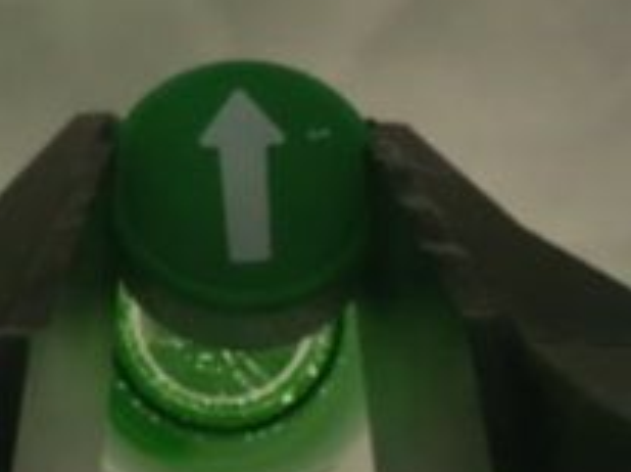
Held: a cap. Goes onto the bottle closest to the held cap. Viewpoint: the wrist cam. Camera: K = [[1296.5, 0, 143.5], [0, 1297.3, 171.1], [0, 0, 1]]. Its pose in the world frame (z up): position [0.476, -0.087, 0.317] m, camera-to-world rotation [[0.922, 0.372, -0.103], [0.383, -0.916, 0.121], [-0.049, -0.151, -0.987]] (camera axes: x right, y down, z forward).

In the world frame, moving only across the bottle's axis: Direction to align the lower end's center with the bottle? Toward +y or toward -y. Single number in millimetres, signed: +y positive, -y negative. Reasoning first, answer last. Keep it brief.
Move to the right ≈ -2.0 mm, along [0.92, 0.38, 0.00]
Move toward the bottom of the picture ≈ 8.6 mm, along [0.38, -0.92, 0.00]
y: -2.0 × 0.38 + 8.6 × -0.92 = -8.7 mm
Answer: -8.7
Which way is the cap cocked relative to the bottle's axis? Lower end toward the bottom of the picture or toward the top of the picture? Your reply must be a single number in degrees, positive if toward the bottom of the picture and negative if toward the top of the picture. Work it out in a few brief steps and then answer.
Lower end at (241, 226)
10 mm back along its center line: (243, 186)
If it were straight, that would be at (243, 215)
The difference has a component of 30.2 px toward the top of the picture
At about 9.5 px/mm, that's 30.2 / 9.5 = 3.2 mm
Its upper end leans asin(3.2 / 10) = 19° that way, so its lower end points toward the bottom of the picture
Answer: 19
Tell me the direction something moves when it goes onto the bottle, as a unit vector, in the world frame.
[0.00, 0.00, -1.00]
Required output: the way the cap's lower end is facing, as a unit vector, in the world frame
[0.12, -0.30, -0.95]
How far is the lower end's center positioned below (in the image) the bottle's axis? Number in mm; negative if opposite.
-8.6
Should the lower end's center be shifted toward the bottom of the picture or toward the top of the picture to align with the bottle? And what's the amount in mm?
Down, 8.6 mm
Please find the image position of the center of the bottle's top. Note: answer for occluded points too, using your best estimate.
(223, 307)
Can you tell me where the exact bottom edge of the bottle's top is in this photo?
(224, 415)
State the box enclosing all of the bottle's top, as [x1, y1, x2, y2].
[118, 203, 329, 414]
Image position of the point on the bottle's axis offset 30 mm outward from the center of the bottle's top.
(227, 292)
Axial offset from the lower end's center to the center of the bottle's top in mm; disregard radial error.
Hard to tell when looking along the axis: about 3 to 19 mm. A side view would settle it.
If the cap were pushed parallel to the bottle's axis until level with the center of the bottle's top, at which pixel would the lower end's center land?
(239, 234)
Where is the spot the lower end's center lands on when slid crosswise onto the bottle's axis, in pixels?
(224, 304)
